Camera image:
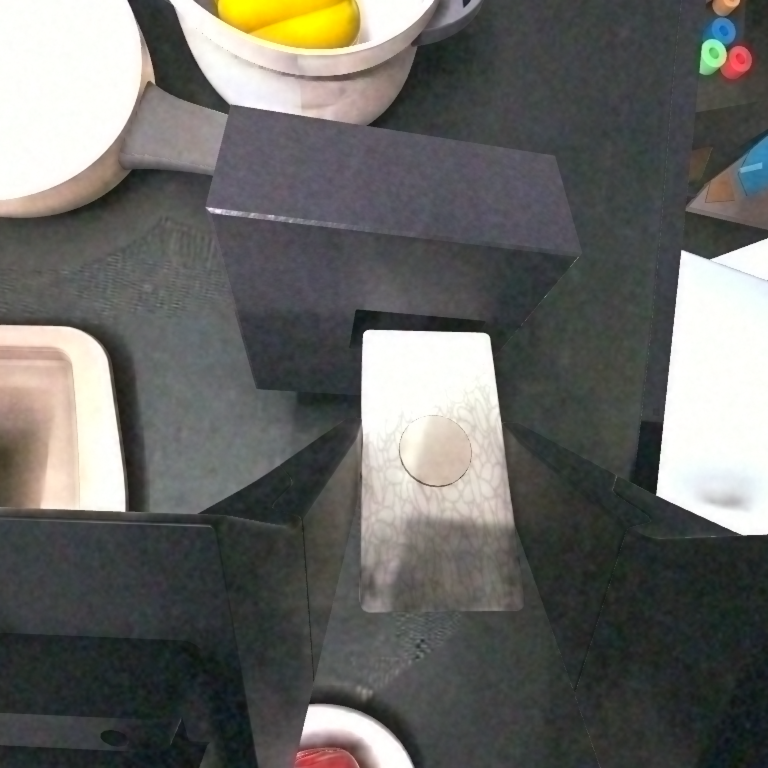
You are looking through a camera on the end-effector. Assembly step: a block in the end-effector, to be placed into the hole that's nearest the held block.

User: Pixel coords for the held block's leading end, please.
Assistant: [421, 347]

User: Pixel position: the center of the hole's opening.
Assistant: [414, 335]

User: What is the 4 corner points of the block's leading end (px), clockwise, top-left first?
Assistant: [363, 328], [489, 332], [471, 364], [362, 361]

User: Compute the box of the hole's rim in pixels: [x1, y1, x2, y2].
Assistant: [349, 309, 486, 357]

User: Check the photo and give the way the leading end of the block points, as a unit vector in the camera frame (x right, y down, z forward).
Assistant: [-0.01, -0.91, 0.42]

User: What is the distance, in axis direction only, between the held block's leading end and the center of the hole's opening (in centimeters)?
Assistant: 0.24 cm

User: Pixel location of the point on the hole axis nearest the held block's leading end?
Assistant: [414, 342]

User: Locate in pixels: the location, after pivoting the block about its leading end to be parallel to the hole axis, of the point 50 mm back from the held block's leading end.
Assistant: [431, 517]

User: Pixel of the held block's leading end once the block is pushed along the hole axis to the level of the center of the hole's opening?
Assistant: [421, 341]

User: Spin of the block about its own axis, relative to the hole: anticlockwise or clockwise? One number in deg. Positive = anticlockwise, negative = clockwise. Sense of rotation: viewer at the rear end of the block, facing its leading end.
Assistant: 5

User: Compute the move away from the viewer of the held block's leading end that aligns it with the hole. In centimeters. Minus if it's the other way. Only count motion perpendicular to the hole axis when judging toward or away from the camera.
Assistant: -0.36

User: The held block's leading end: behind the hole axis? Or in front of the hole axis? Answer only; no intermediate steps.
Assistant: Behind

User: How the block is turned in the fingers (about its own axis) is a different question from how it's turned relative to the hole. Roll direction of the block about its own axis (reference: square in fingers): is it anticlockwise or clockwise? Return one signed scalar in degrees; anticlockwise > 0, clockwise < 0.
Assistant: -4

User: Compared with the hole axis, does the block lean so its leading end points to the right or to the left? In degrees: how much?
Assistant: 0 deg

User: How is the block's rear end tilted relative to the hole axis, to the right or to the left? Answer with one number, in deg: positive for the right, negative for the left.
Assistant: 0

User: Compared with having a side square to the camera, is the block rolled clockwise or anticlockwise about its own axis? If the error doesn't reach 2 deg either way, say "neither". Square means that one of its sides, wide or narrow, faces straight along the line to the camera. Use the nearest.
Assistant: Clockwise

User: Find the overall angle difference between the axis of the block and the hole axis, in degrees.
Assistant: 0 deg
